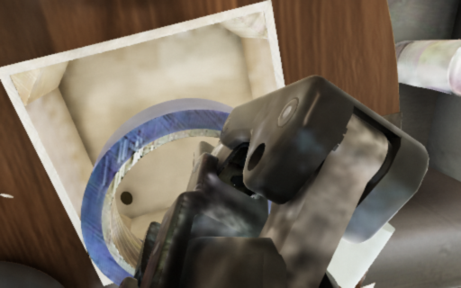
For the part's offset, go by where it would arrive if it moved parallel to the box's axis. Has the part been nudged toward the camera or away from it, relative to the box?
Away from it

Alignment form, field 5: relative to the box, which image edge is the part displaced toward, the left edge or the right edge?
Right edge
